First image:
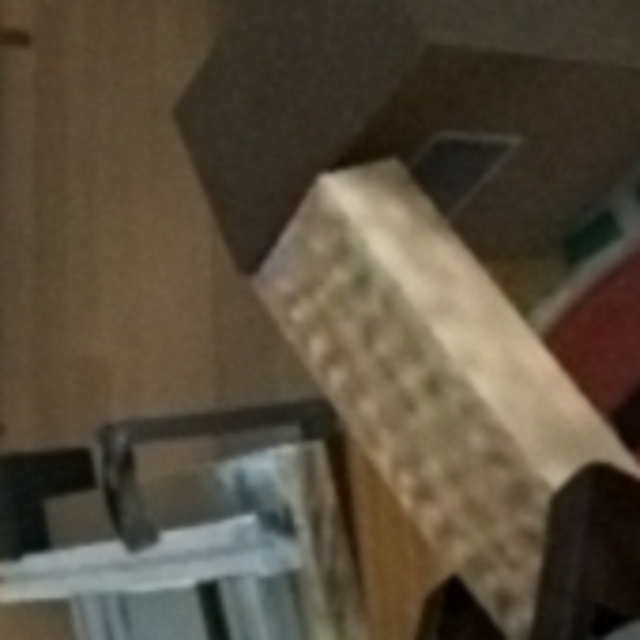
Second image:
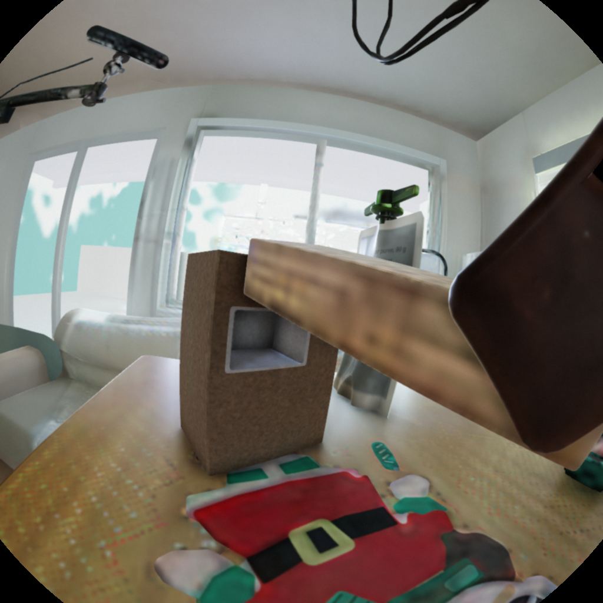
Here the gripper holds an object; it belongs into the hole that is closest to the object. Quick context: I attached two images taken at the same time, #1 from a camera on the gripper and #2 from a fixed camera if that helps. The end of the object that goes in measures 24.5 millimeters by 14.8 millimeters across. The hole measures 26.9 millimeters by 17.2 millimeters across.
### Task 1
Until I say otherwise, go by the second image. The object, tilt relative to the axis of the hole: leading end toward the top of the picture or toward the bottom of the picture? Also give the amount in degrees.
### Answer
9° up
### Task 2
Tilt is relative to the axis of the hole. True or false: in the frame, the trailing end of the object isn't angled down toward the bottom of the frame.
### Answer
False
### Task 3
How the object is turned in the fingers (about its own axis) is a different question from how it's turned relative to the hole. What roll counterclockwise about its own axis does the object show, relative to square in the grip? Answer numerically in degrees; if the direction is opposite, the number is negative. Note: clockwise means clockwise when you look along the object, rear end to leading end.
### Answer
5
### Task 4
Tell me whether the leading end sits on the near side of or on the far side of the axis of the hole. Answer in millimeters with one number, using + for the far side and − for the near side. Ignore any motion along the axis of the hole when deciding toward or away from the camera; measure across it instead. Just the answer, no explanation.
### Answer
-4.6
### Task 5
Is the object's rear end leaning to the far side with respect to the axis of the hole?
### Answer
yes
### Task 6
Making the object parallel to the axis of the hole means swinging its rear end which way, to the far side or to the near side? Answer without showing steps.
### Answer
near side
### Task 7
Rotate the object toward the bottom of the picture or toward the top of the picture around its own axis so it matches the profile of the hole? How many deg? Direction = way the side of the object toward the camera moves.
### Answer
6° up
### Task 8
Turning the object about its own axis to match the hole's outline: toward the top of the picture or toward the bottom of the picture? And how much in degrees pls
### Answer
6° up
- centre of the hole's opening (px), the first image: [427, 197]
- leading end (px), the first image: [321, 221]
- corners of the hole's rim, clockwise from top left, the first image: [436, 138], [516, 142], [418, 247], [338, 250]
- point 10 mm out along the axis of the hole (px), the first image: [456, 249]
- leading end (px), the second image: [283, 267]
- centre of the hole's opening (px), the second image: [272, 339]
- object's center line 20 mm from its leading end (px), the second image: [336, 285]
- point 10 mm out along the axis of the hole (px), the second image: [292, 348]
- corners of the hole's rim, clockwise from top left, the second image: [234, 309], [310, 313], [303, 363], [229, 370]
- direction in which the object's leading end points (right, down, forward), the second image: [-0.63, -0.30, 0.72]
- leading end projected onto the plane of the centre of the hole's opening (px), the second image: [277, 267]
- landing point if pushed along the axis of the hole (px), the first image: [312, 202]
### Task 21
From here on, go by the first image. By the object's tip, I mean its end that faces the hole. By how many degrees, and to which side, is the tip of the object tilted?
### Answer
9° to the left
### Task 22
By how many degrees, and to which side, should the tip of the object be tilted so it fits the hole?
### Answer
9° to the right
